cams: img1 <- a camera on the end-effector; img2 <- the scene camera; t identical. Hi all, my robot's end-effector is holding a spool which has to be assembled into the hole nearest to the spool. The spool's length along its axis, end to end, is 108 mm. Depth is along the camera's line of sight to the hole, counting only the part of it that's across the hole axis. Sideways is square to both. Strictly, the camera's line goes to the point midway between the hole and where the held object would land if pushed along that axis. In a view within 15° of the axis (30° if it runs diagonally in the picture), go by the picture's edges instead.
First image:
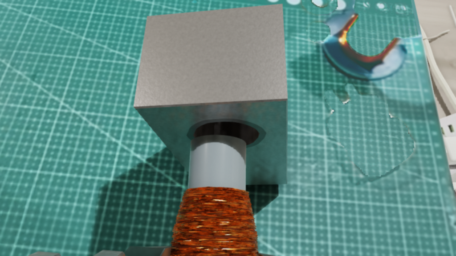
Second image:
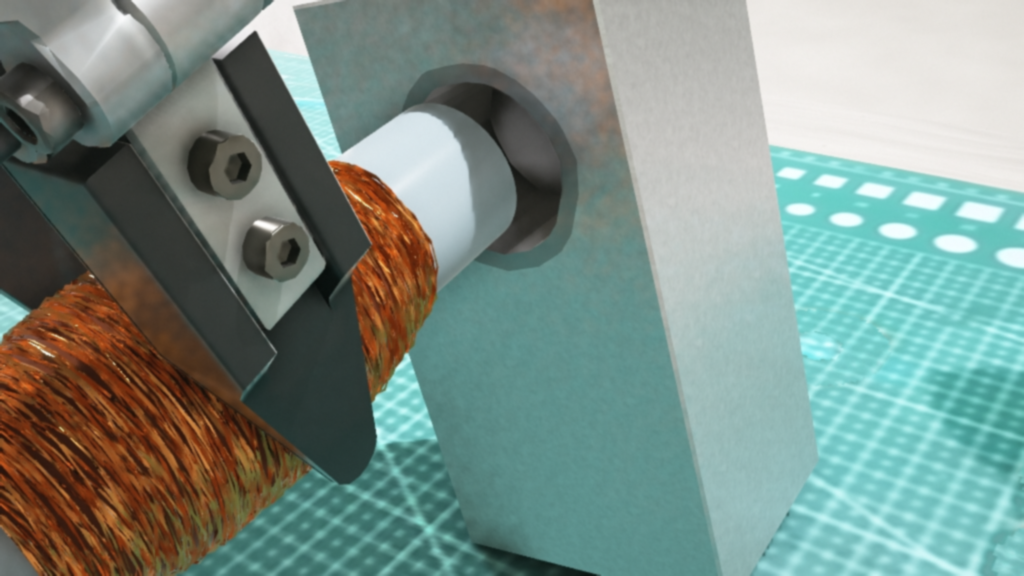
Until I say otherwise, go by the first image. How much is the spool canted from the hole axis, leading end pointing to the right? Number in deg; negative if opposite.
0
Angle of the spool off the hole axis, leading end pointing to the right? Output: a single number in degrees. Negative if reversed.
0
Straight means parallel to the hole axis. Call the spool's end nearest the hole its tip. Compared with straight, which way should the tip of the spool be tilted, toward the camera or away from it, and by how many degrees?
Away from the camera, 5°
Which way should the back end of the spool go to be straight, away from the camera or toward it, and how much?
Toward the camera, 5 degrees.
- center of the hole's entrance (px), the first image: (226, 135)
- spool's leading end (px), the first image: (218, 143)
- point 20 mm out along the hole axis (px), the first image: (225, 178)
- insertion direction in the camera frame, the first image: [0.02, -0.91, 0.41]
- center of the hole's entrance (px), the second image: (484, 170)
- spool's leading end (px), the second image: (451, 174)
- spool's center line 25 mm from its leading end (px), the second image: (349, 255)
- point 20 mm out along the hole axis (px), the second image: (406, 221)
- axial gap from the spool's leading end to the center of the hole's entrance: 4.1 mm
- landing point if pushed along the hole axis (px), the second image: (466, 165)
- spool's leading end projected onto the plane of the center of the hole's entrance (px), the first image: (218, 134)
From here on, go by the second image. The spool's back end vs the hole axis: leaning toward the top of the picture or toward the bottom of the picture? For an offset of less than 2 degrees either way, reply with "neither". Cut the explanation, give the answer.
down
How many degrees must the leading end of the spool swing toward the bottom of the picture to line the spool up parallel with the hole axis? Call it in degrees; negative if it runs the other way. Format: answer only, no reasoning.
4
